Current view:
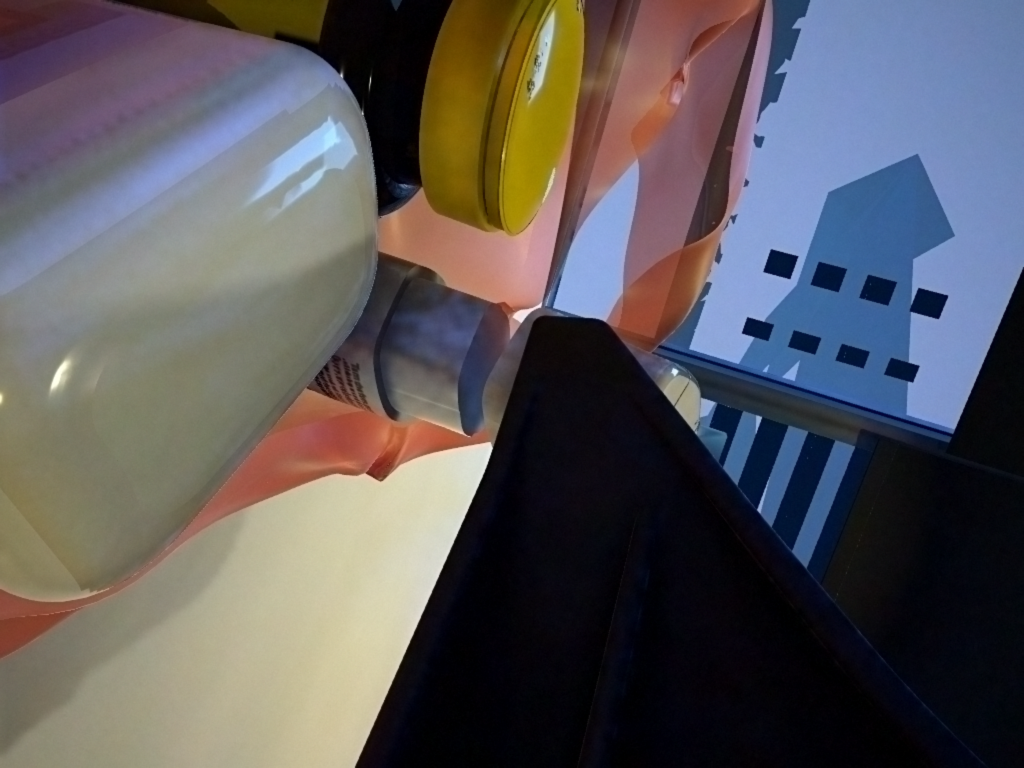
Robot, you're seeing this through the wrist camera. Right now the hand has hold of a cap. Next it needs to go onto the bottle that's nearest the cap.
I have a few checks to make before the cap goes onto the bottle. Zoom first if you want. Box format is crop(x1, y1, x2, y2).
crop(390, 230, 640, 480)
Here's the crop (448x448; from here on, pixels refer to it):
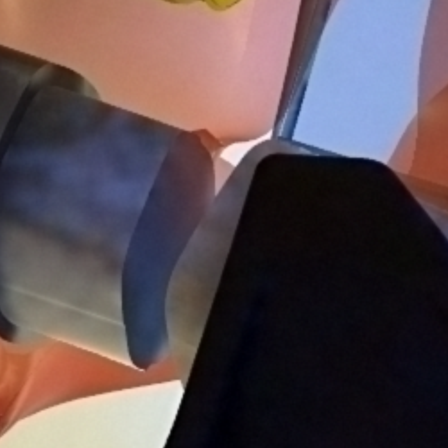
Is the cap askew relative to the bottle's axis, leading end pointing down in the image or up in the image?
Up
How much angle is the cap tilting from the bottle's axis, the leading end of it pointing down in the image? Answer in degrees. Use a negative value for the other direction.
-6
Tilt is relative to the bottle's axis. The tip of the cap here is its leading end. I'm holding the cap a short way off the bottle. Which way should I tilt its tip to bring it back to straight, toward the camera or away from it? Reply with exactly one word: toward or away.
toward
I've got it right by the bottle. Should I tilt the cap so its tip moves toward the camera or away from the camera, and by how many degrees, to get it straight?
Tip toward the camera, 17°
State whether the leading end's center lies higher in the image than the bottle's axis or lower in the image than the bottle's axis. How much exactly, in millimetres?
0.6 mm lower
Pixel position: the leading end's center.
(272, 298)
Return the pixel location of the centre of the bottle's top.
(173, 258)
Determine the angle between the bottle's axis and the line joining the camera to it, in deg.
77
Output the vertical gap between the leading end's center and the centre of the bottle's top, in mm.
12.5
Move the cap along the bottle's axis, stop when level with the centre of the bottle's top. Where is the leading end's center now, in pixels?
(167, 261)
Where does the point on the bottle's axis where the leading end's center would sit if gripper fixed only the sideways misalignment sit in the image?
(276, 294)
